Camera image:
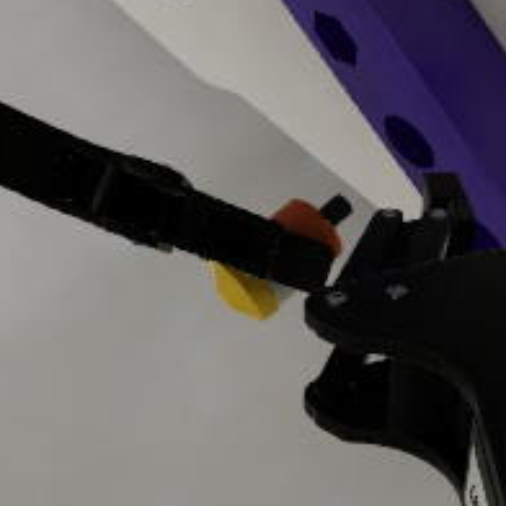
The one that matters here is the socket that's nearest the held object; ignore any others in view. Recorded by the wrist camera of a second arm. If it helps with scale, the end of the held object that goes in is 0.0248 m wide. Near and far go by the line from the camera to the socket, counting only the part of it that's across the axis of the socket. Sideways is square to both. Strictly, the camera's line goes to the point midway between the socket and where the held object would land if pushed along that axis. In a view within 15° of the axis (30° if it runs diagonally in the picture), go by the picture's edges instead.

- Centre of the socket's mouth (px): (408, 142)
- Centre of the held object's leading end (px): (345, 202)
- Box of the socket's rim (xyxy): [383, 115, 434, 169]
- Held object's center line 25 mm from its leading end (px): (294, 245)
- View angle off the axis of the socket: 65°
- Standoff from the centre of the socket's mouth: 31.8 mm
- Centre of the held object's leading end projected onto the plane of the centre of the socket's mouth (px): (405, 150)
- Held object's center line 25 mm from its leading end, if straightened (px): (294, 245)
